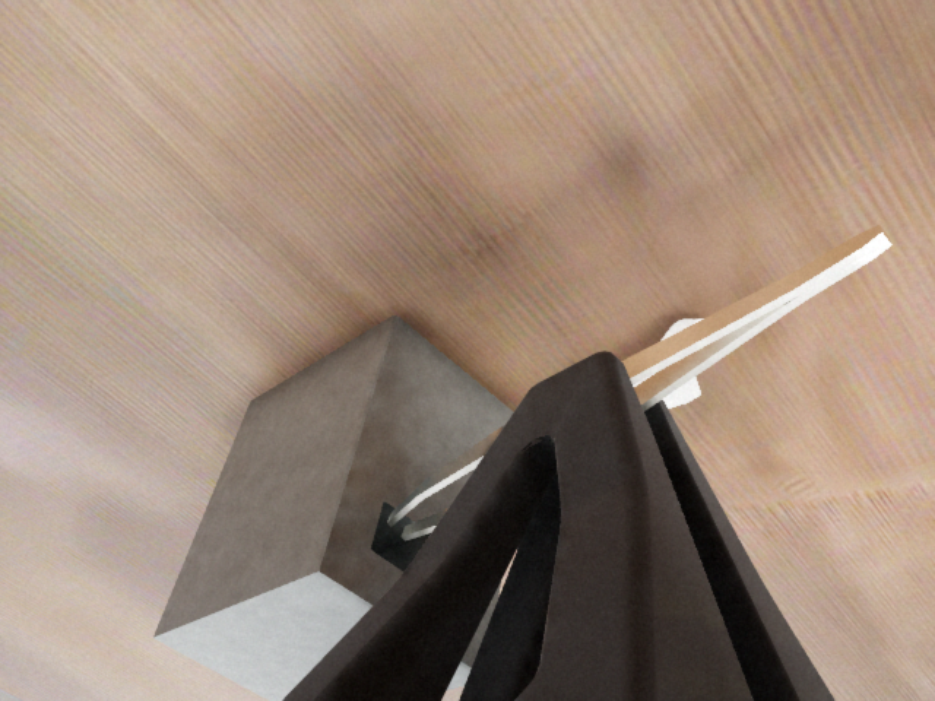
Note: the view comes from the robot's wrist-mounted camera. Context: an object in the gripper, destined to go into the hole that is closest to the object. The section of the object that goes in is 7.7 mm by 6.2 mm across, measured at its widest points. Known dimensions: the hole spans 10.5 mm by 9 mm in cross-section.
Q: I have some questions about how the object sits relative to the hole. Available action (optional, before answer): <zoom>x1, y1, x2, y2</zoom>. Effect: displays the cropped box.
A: <zoom>320, 440, 490, 610</zoom>
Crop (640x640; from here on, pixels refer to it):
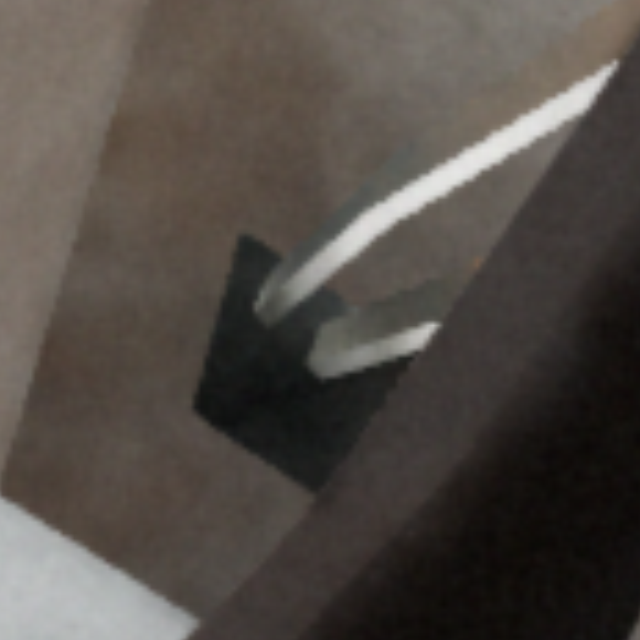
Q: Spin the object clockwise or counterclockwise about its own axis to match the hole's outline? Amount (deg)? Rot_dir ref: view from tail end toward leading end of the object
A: counterclockwise, 15°
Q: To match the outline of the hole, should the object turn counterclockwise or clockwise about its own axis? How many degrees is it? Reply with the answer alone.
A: counterclockwise, 15°
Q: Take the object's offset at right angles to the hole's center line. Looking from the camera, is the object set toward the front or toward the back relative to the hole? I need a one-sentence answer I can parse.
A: It is set toward the front.
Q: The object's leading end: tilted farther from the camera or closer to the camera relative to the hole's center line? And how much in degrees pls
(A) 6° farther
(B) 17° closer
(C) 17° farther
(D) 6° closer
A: D
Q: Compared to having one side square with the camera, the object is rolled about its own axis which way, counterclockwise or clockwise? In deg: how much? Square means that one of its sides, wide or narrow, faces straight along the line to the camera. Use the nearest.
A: counterclockwise, 24°
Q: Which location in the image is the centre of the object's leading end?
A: (296, 326)
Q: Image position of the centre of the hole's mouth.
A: (308, 380)
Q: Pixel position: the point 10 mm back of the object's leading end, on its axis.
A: (468, 223)
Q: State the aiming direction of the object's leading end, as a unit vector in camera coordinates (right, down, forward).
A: [-0.72, 0.50, 0.48]
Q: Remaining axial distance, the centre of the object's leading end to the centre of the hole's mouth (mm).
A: 1 mm
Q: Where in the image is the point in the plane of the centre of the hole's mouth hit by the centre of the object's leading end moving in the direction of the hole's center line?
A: (273, 335)
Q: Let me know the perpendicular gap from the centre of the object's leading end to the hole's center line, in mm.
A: 2 mm
